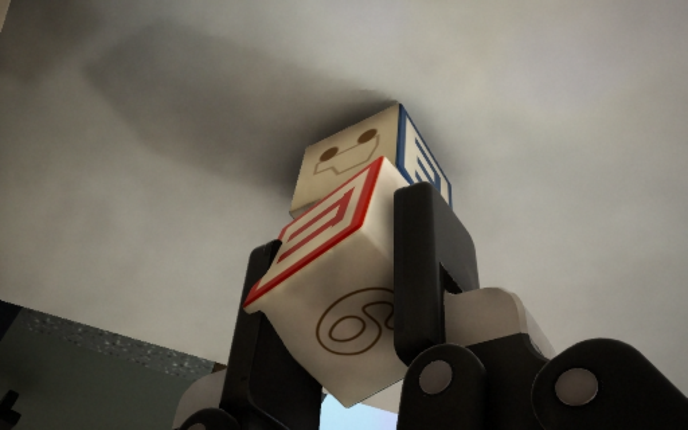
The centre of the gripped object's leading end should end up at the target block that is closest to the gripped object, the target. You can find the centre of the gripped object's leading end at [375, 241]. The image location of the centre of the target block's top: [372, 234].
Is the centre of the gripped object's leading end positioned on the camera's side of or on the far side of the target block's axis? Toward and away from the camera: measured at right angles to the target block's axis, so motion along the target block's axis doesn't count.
Camera's side
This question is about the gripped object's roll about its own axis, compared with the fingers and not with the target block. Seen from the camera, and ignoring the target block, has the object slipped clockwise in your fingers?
No
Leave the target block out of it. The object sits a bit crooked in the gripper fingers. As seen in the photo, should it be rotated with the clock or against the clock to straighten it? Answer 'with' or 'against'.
with
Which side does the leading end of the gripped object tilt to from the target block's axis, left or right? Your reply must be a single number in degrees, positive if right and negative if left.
5.1
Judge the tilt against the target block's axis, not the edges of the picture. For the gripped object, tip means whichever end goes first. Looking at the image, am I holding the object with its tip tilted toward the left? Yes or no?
No
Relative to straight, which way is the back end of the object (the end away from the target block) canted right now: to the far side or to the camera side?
Camera side
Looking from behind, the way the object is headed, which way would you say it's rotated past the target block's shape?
Counterclockwise.
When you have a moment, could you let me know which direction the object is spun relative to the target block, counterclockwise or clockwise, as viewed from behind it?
Counterclockwise
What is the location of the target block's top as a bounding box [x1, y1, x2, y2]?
[286, 163, 457, 295]
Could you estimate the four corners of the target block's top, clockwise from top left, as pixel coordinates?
[286, 213], [397, 163], [457, 256], [350, 295]
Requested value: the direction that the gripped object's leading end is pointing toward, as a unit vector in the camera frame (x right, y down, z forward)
[0.18, -0.47, 0.86]
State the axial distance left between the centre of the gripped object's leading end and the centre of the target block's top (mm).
13.1
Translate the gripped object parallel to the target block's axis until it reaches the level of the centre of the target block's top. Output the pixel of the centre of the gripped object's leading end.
[378, 205]
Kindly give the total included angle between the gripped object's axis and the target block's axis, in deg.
9.7
